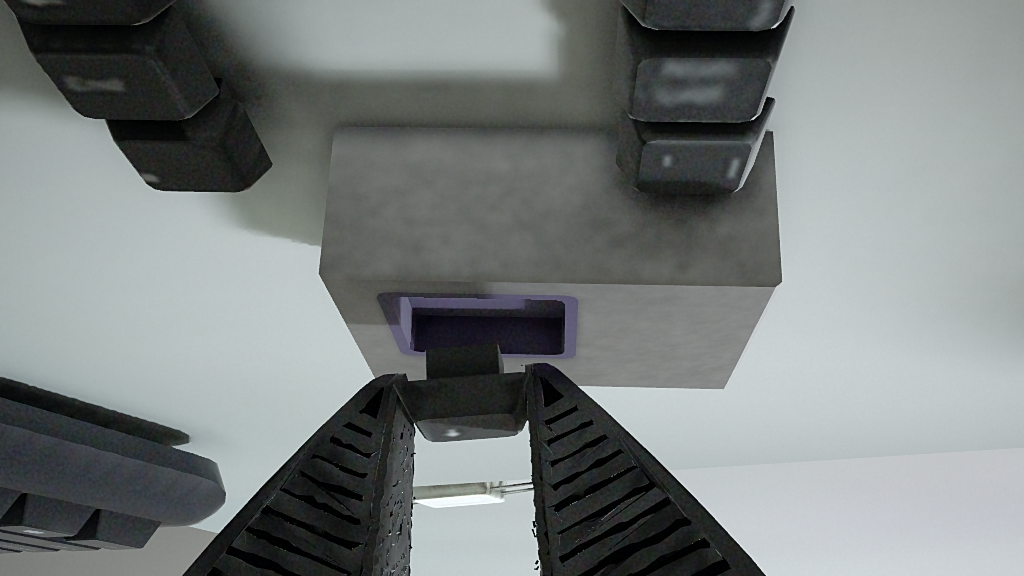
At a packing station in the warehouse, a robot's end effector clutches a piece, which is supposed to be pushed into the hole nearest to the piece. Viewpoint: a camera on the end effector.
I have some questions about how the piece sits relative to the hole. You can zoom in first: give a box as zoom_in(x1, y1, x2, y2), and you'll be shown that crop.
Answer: zoom_in(200, 140, 610, 550)
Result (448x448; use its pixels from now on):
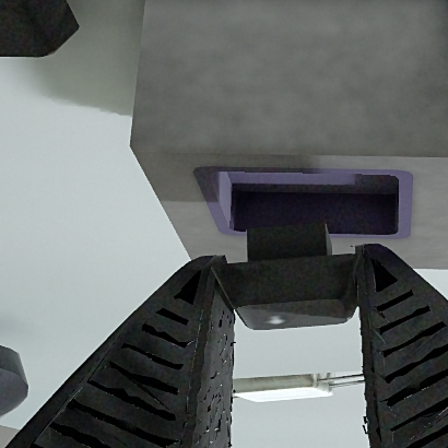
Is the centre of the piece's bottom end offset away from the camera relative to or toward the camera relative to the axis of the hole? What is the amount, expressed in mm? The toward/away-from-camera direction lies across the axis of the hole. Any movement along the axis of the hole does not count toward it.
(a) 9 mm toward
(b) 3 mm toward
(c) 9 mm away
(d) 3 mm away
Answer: b
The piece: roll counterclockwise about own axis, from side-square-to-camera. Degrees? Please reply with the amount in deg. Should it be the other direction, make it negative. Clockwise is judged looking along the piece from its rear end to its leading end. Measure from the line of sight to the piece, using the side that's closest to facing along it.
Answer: 5.8
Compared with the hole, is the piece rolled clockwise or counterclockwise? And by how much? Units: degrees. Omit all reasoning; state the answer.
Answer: counterclockwise, 2.1 degrees
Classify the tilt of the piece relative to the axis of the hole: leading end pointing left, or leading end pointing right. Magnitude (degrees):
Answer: left, 5.6 degrees
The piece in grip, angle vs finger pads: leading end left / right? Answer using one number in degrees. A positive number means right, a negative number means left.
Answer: -0.7
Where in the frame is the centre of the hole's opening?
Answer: (308, 205)
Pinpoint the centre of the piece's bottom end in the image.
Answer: (290, 237)
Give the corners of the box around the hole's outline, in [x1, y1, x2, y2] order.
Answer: [206, 171, 399, 235]
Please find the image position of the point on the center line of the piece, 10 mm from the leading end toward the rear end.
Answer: (293, 313)
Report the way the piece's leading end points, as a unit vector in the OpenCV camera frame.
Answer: [-0.06, -0.93, 0.35]
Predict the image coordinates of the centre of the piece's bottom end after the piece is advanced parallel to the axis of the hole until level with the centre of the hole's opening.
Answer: (292, 197)
